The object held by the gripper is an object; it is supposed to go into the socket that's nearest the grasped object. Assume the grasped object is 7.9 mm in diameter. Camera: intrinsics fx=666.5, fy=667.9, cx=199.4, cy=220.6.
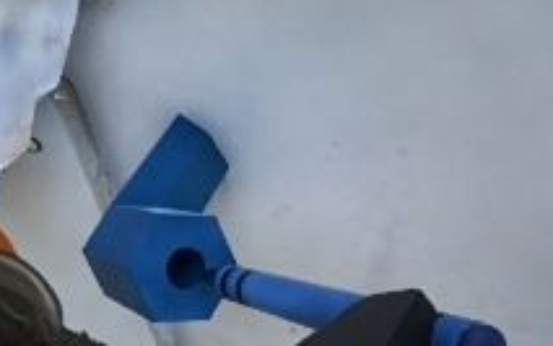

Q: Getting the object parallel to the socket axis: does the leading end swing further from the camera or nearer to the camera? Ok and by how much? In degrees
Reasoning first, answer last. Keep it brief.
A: Leading end at (207, 275)
50 mm back along its center line: (325, 309)
If it were straight, that would be at (337, 317)
The difference has a component of 14.0 px nearer to the camera
At about 4.59 px/mm, that's 14.0 / 4.59 = 3.1 mm
Its rear end leans asin(3.1 / 50) = 4° that way, so its leading end points further from the camera
So: nearer, 4°
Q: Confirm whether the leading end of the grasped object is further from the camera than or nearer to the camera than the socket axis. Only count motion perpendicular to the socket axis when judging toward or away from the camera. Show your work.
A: Leading end at (207, 275), socket at (186, 268)
Gap along the axis ≈ 0.8 mm
Pushed straight in, it lands at (206, 275)
Its miss has a component of 21.5 px further from the camera
Scale that way ≈ 3.7 px/mm
Offset = 21.5 / 3.7 = 5.8 mm
So: further
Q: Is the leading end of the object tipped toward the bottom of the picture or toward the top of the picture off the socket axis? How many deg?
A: down, 1°
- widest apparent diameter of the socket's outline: 43 px
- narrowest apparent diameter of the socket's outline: 38 px
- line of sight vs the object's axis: 25°
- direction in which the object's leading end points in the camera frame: [-0.39, -0.04, 0.92]
